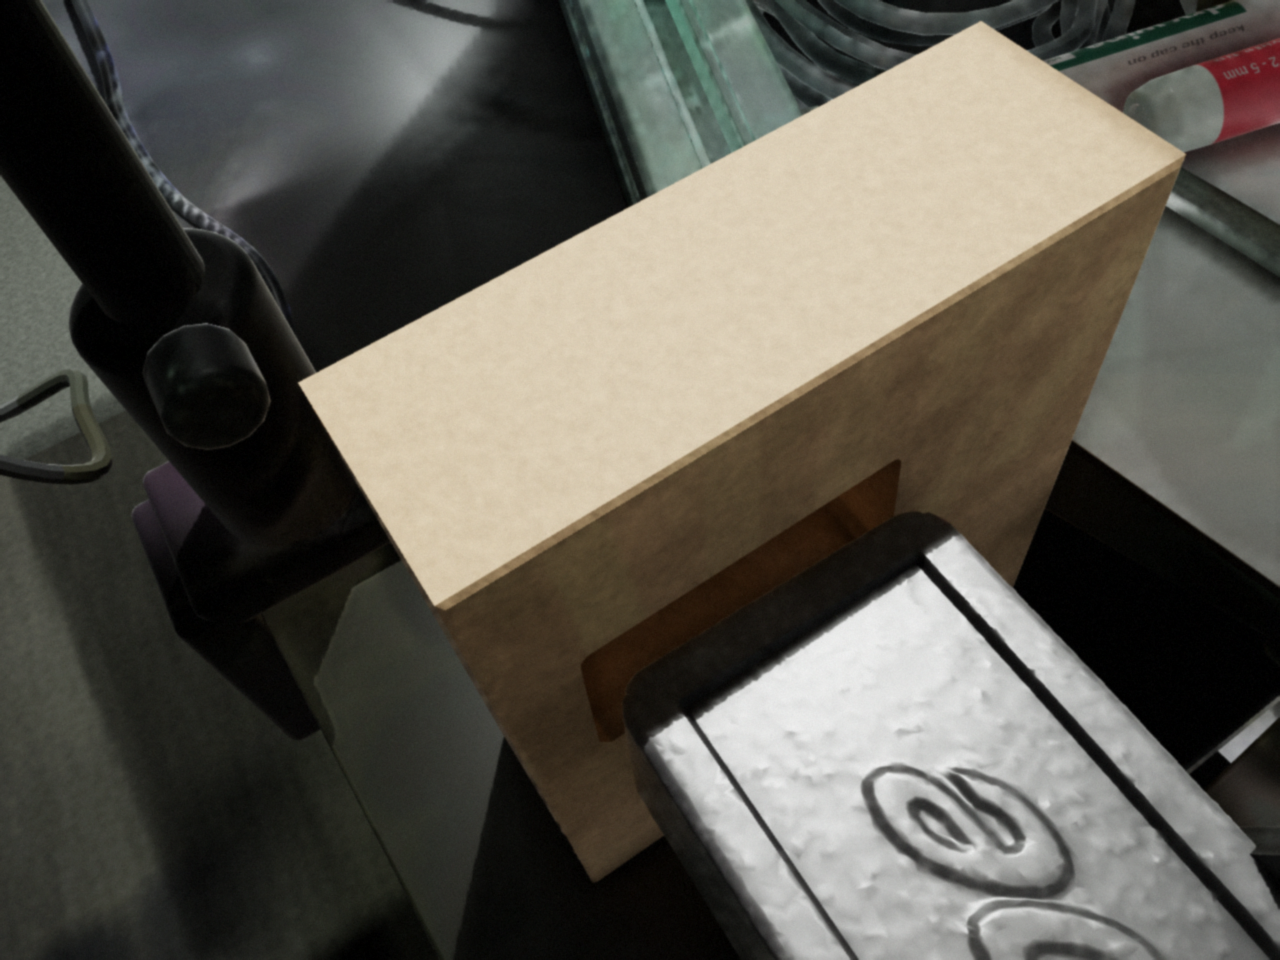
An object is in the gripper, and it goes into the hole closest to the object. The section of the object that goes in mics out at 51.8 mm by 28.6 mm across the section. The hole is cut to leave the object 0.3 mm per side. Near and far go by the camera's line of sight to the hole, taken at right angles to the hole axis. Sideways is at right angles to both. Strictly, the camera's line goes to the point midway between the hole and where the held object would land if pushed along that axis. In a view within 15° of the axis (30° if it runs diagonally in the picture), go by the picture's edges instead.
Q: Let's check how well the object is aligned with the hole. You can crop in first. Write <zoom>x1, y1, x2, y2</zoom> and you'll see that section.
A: <zoom>490, 170, 1280, 960</zoom>
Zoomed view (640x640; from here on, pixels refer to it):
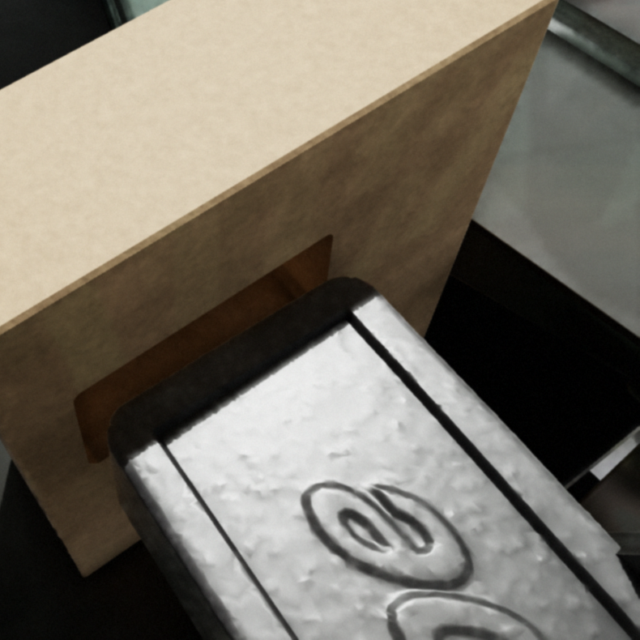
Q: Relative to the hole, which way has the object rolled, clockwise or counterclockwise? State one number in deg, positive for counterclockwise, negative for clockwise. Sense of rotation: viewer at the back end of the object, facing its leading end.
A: 0
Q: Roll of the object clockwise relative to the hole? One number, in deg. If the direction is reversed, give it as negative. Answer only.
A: 0
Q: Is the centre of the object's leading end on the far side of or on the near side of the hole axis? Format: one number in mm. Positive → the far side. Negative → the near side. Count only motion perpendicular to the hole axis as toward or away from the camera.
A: 2.4
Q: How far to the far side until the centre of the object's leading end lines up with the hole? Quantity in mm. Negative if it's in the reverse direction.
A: -2.4
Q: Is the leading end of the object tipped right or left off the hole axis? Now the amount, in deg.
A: right, 1°
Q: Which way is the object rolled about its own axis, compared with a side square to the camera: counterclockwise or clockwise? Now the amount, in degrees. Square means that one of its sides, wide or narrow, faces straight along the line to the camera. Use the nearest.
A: clockwise, 15°
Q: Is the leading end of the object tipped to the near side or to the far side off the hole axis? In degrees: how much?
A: far side, 1°
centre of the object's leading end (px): (222, 372)
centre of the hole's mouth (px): (209, 353)
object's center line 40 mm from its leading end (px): (378, 575)
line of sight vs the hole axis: 68°
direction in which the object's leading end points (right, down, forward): [-0.52, -0.68, 0.52]
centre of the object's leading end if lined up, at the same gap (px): (220, 367)
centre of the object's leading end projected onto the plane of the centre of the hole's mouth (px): (211, 358)
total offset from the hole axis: 2.4 mm
